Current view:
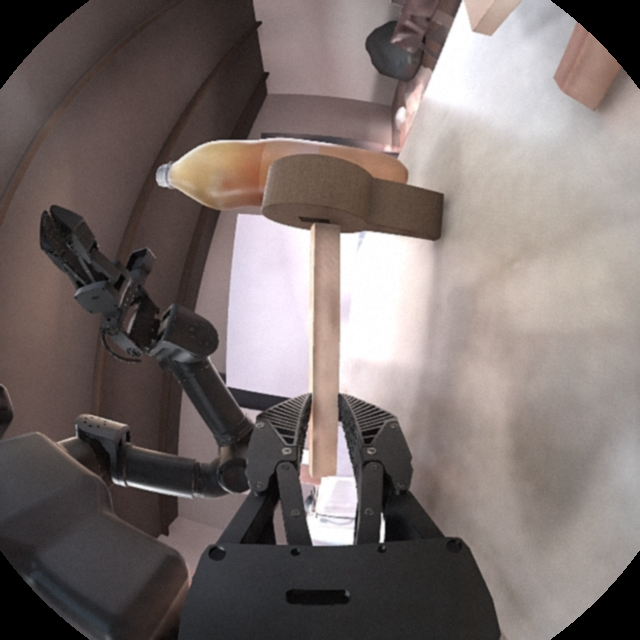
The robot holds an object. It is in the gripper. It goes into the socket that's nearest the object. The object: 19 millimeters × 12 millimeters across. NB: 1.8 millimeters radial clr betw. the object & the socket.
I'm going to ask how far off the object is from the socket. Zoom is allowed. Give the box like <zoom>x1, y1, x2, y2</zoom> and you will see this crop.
<zoom>270, 180, 390, 300</zoom>
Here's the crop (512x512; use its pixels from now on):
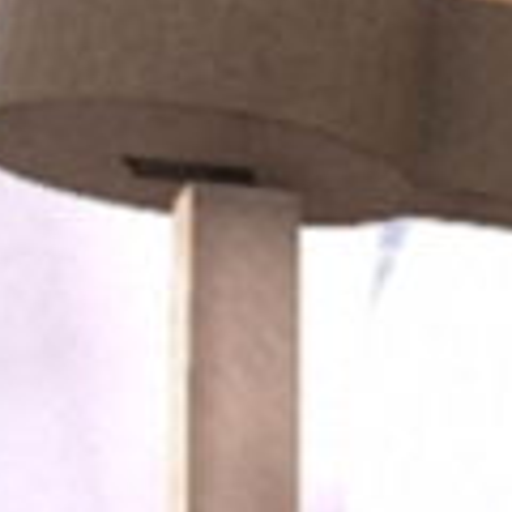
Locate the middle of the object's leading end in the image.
[236, 198]
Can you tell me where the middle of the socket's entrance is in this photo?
[192, 173]
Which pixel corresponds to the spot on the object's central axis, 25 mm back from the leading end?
[234, 336]
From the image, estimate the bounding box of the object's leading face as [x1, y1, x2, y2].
[174, 180, 299, 215]
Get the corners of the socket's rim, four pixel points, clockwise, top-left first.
[119, 155], [253, 169], [260, 191], [136, 177]
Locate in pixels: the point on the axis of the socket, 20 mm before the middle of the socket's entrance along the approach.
[175, 285]
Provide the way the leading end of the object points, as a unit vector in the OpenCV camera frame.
[0.01, -1.00, 0.02]
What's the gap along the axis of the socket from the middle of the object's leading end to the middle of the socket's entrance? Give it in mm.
3.0 mm
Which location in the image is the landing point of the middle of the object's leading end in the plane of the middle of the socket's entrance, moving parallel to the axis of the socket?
[238, 182]
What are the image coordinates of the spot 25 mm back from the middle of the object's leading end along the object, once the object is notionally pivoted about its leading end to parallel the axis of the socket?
[215, 338]
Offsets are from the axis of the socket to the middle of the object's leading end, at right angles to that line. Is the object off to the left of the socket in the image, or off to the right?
It's off to the right.
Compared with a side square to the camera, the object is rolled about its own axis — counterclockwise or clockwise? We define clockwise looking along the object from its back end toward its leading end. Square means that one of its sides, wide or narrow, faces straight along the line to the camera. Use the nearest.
clockwise
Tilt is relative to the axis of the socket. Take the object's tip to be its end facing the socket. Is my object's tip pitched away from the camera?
Yes.
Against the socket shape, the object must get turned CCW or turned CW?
CCW
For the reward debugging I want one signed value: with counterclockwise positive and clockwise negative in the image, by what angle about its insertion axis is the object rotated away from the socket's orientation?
-21.3°
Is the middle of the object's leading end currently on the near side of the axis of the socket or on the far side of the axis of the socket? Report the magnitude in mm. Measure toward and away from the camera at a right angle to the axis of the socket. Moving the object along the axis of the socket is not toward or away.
Unclear from this view: somewhere between 7.0 mm to the near side and 7.0 mm to the far side. I'd look again from closer, or from another side.
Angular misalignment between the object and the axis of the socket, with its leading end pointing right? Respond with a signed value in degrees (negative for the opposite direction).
-7.1
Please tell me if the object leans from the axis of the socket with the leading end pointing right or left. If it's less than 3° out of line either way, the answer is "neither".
left
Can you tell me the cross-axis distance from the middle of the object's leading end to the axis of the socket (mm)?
8.2 mm
